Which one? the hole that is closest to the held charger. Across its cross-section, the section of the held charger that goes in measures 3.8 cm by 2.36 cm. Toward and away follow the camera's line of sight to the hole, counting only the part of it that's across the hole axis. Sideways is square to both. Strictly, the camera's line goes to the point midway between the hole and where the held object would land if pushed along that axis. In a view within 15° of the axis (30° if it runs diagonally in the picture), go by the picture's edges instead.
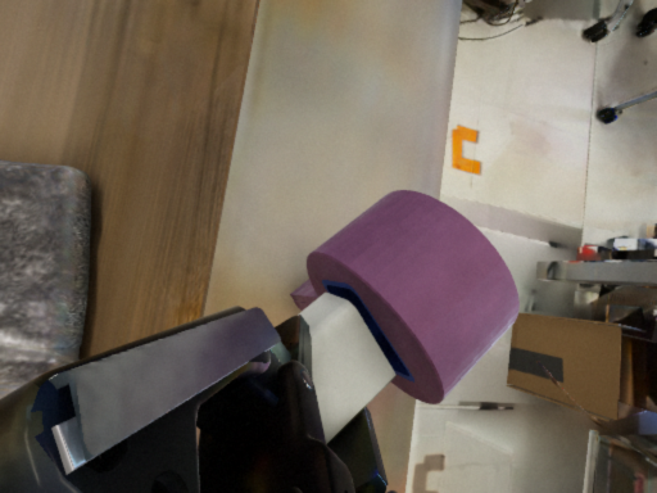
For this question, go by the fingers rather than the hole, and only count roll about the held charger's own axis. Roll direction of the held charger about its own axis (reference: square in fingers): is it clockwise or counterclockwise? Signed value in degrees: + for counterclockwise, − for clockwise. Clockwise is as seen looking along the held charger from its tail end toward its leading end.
-2
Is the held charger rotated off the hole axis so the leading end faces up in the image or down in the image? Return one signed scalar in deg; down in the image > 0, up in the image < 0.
0
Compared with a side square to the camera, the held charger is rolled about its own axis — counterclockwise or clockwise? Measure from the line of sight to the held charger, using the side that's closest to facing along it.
Clockwise
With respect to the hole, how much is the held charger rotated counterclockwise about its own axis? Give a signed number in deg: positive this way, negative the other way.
-6
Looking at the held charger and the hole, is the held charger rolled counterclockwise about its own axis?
No
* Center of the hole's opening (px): x=366, y=329
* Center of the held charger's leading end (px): x=361, y=332
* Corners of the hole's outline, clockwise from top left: x=323, y=284, x=352, y=289, x=413, y=379, x=377, y=361
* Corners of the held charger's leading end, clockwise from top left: x=323, y=289, x=352, y=300, x=401, y=378, x=368, y=358
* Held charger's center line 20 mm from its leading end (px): x=322, y=367
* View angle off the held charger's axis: 76 deg
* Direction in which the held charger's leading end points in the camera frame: [0.75, -0.58, 0.31]
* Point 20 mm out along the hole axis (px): x=327, y=364
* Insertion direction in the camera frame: [0.75, -0.58, 0.32]
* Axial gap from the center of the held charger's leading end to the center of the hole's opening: 2 mm
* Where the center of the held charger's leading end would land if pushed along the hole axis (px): x=365, y=328
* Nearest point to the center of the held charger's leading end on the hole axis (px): x=361, y=333
